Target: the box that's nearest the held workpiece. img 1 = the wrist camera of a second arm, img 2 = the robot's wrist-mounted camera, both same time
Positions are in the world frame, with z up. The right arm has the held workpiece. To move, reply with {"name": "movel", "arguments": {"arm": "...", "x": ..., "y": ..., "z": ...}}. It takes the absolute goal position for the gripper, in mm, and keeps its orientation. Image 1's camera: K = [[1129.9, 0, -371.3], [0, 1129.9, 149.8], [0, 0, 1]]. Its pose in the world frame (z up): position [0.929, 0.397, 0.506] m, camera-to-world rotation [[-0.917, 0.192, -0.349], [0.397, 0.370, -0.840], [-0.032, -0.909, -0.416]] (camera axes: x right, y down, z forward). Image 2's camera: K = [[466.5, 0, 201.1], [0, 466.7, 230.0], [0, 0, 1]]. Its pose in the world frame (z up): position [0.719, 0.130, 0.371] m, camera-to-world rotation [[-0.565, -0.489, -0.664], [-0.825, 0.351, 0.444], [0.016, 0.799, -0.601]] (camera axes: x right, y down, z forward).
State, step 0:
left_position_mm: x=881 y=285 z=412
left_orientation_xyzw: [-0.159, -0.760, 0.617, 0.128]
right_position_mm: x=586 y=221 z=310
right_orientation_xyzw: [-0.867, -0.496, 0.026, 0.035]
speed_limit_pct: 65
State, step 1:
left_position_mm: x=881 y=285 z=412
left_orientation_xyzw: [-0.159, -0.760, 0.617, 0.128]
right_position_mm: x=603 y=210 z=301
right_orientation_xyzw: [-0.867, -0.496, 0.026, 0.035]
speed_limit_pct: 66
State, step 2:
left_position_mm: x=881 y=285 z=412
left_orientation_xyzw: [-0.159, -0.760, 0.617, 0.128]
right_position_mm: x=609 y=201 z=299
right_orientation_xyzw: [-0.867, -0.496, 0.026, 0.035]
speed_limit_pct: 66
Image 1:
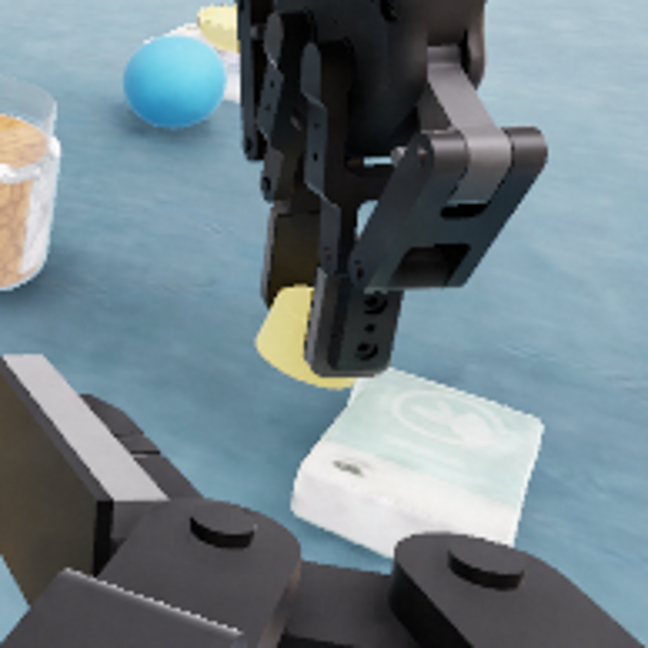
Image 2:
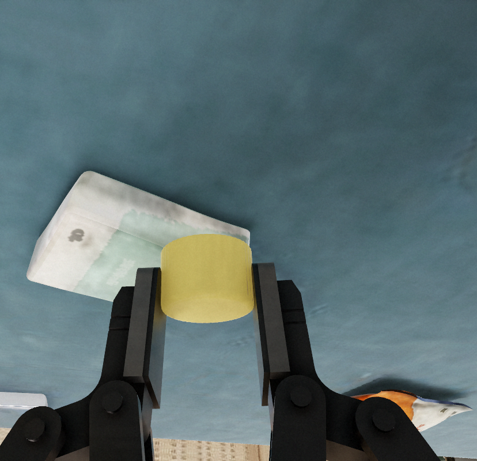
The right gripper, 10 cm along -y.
{"name": "movel", "arguments": {"arm": "right", "x": 609, "y": 101, "z": 299}}
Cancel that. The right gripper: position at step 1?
x=603 y=210 z=301
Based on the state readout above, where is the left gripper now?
x=881 y=285 z=412
